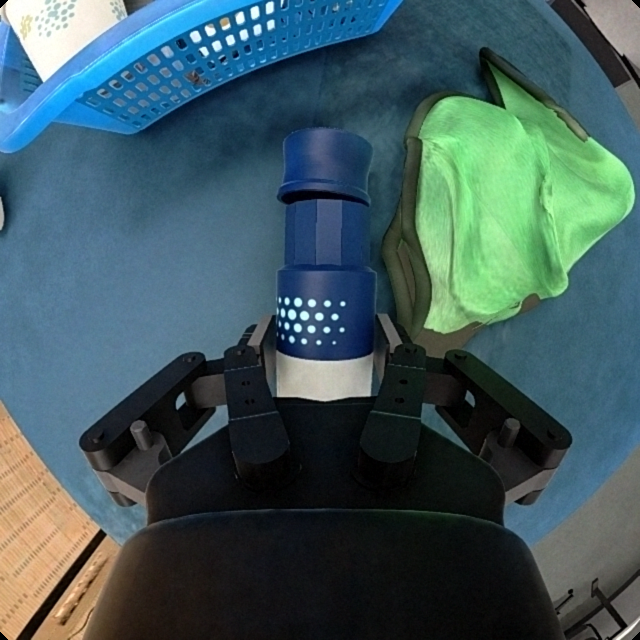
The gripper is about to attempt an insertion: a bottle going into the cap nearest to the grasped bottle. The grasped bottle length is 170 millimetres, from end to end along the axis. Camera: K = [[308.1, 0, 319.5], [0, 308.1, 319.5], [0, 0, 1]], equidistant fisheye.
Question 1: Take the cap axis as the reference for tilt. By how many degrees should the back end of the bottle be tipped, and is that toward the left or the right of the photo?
4°, toward the left.
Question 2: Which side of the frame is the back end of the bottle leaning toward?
Right
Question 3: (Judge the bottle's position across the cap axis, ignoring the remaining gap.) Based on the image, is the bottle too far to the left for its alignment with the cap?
No
